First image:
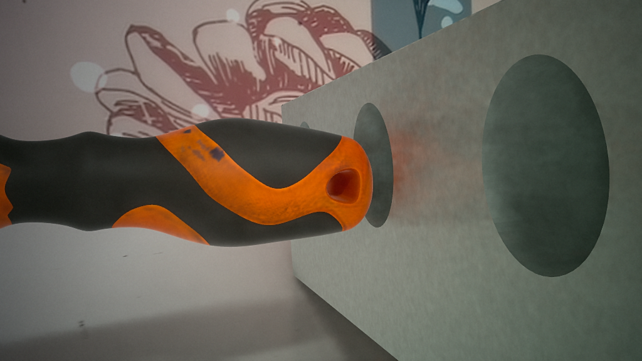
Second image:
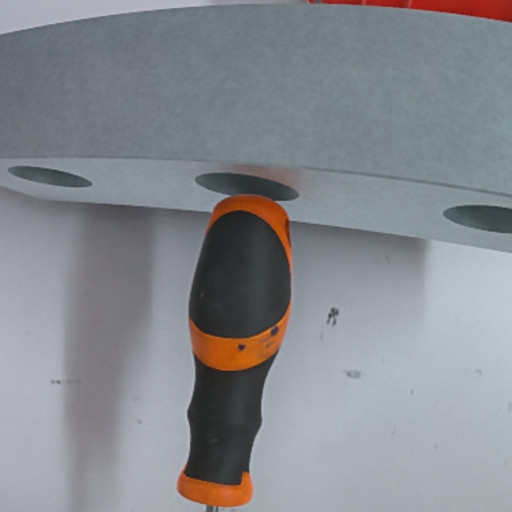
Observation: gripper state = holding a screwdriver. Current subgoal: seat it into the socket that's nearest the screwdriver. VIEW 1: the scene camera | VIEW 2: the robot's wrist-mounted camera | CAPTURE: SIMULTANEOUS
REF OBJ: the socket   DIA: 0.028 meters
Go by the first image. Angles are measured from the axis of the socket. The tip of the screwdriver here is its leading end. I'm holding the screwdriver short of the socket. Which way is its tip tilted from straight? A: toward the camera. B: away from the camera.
B

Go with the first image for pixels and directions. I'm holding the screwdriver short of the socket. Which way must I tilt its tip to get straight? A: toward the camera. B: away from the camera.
A

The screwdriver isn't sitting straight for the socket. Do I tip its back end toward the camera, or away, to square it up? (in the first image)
Away

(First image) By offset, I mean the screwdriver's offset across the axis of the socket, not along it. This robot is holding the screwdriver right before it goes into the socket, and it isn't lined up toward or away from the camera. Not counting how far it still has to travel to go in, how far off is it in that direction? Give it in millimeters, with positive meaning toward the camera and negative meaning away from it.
+1 mm

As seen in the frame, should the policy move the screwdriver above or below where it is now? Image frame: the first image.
Above

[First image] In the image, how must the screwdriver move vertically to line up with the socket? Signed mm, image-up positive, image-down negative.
+4 mm

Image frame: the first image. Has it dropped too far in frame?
Yes

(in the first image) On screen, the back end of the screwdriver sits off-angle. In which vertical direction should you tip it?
Down

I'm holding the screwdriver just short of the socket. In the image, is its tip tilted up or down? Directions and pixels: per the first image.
Down

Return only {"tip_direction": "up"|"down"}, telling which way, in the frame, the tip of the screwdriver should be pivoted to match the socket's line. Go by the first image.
{"tip_direction": "up"}
